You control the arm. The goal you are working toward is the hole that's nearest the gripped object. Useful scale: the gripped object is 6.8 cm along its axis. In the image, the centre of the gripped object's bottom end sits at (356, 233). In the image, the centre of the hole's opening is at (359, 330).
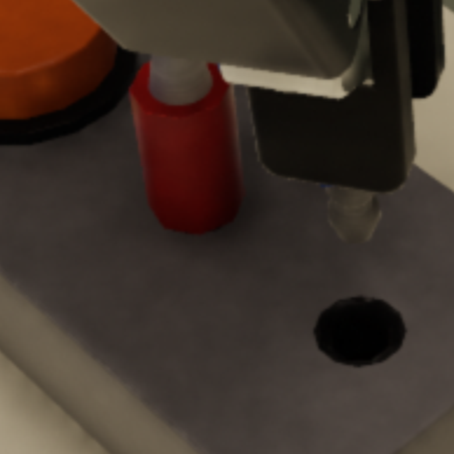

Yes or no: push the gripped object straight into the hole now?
No. Swing the gripped object's top 2° right, pivoting on its leading end. Then slide it straight in.
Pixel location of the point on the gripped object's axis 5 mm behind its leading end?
(354, 211)
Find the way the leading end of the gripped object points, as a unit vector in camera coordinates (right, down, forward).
[0.05, 0.67, 0.74]
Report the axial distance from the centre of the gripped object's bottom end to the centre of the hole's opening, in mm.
23.7 mm
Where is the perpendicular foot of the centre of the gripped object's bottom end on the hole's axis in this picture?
(355, 233)
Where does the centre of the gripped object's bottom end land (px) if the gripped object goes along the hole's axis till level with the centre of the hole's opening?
(360, 331)
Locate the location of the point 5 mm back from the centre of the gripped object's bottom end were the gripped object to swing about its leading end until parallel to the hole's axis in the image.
(355, 211)
